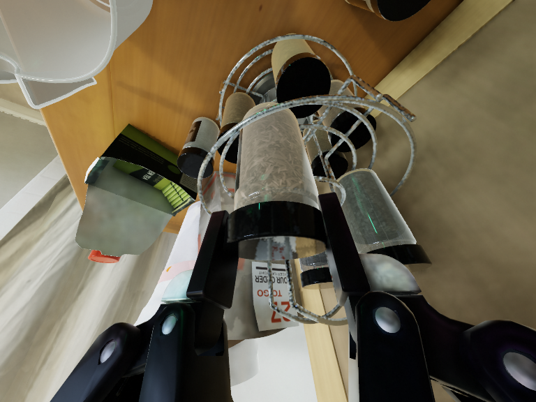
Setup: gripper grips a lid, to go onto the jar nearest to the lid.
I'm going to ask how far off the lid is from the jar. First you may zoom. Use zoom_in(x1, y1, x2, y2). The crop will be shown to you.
zoom_in(190, 150, 340, 300)
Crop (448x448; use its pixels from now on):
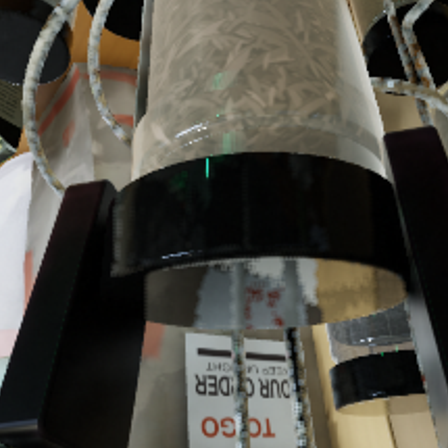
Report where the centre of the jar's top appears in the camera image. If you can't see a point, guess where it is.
(262, 200)
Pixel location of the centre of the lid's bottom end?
(253, 220)
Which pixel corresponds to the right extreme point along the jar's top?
(392, 188)
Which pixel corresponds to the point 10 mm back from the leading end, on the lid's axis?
(256, 283)
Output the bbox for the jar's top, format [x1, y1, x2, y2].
[131, 119, 393, 253]
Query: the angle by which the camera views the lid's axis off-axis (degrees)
68.4 deg
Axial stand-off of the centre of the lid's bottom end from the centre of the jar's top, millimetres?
3.5 mm
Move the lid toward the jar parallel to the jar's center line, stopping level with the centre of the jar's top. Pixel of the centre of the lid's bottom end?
(252, 201)
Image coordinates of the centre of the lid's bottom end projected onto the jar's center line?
(264, 219)
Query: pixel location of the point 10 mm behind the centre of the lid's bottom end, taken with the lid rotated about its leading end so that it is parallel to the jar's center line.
(259, 281)
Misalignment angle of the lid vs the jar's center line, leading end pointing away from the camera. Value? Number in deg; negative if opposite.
-5.6
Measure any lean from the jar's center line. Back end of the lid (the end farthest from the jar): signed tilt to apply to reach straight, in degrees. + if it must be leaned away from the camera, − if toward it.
-5.6°
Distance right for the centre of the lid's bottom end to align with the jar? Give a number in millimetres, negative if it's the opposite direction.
1.7
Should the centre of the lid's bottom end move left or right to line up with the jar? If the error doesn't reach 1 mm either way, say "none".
Right
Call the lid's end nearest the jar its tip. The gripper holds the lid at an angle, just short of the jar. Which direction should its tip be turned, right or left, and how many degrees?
Left, 2.5 degrees
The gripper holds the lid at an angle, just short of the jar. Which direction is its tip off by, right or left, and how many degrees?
Right, 2.5 degrees
